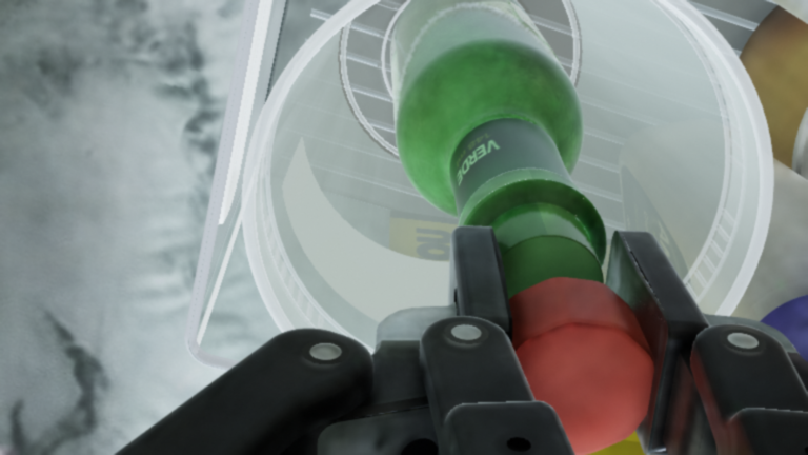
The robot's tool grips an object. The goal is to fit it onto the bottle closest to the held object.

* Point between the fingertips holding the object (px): [545, 275]
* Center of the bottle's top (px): [545, 288]
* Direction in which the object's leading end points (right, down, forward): [-0.01, -0.40, 0.92]
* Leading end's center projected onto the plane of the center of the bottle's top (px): [548, 298]
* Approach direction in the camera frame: [-0.02, -0.42, 0.91]
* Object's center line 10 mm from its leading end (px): [573, 375]

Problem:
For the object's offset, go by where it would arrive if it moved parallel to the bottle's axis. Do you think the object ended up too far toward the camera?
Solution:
No

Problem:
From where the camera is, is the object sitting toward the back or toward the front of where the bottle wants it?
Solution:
back

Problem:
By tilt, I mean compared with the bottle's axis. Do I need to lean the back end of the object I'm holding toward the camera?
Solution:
No.

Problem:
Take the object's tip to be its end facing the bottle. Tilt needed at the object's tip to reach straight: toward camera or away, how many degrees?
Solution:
Toward, 2°
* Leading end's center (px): [562, 341]
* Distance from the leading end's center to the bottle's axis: 2.1 mm
